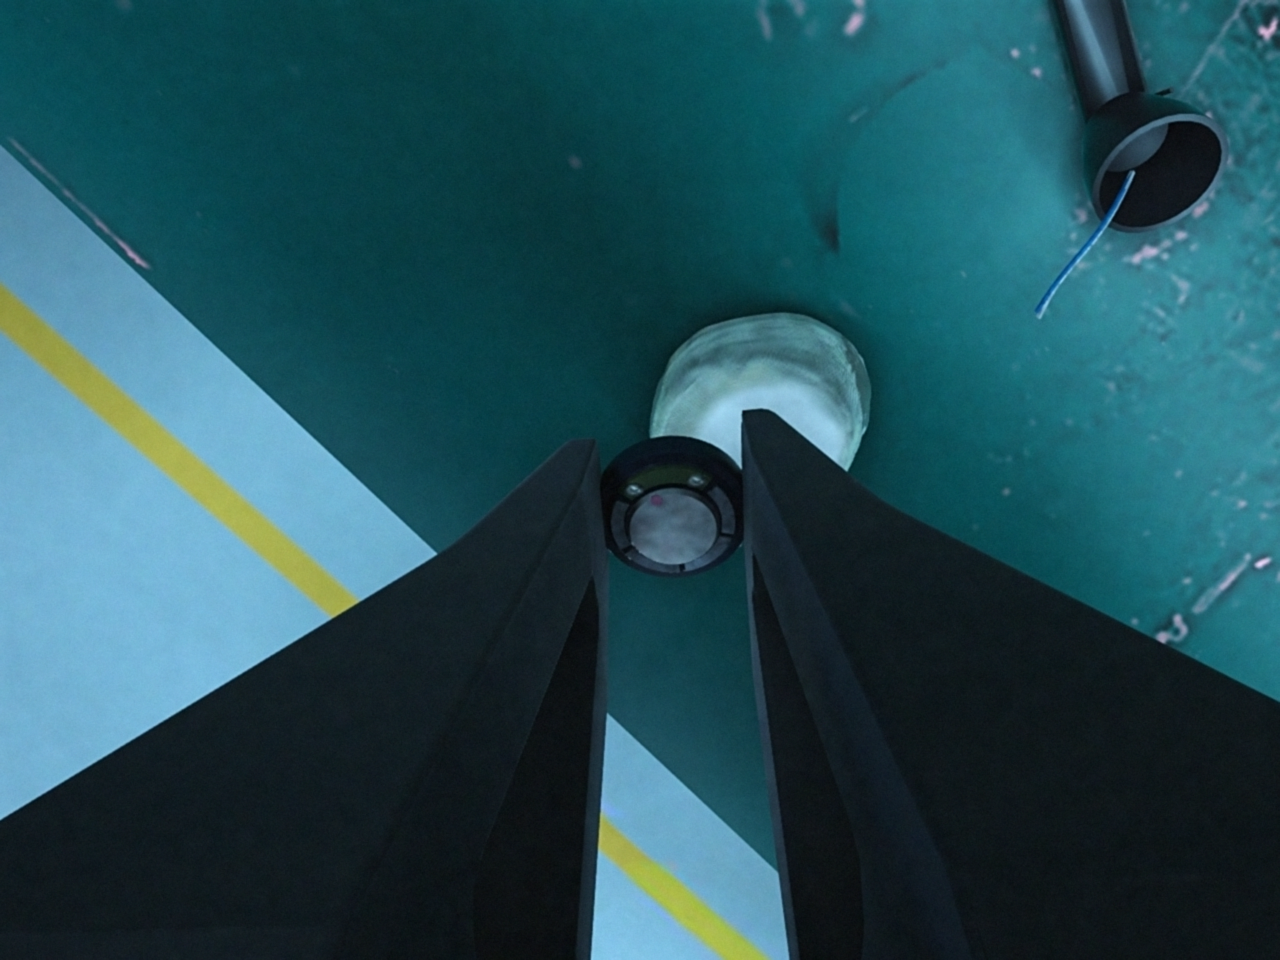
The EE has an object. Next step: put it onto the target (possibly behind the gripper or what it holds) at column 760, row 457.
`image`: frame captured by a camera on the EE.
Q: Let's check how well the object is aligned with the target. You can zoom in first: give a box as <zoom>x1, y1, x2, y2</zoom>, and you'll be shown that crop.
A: <zoom>370, 160, 960, 750</zoom>
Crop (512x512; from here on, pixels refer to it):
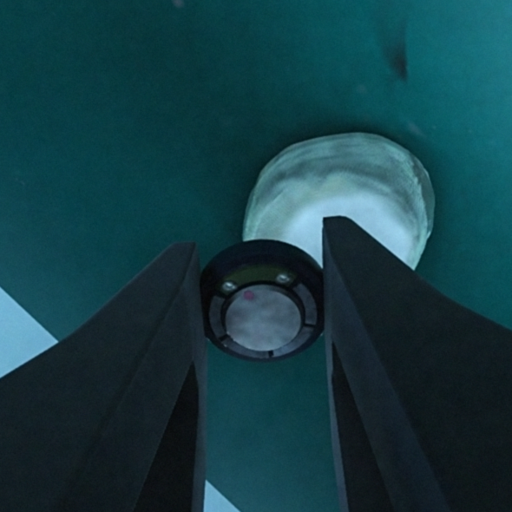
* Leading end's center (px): [262, 296]
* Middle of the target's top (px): [338, 258]
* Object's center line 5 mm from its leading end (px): [263, 321]
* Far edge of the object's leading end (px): [267, 349]
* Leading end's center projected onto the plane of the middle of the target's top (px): [263, 236]
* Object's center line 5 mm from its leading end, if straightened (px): [262, 319]
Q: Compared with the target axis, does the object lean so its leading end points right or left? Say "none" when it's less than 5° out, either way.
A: none
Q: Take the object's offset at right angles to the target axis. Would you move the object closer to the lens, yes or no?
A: No
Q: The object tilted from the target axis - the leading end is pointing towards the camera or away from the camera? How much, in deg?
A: 3.2° towards
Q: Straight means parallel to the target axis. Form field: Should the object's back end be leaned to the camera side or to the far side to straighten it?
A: The back end should be leaned 3.2° to the camera side.
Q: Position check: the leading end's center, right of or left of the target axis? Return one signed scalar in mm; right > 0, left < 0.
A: -10
